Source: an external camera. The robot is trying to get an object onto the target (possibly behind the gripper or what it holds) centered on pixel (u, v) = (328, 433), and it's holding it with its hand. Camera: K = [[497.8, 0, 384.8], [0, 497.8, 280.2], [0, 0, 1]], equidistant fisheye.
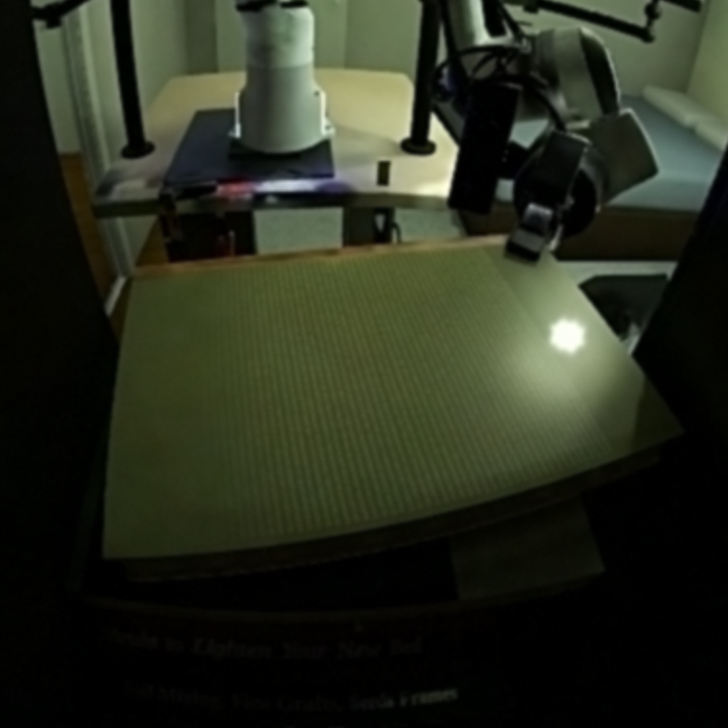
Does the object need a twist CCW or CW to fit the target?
It needs a 9° twist CW.
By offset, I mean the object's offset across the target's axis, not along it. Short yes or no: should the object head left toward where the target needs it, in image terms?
Yes
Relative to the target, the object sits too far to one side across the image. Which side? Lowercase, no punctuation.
right
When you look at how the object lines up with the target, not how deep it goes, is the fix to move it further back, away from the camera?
No
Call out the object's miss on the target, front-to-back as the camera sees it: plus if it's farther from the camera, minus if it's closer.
+19.1 mm
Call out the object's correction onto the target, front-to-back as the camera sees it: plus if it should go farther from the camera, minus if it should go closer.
-19.1 mm
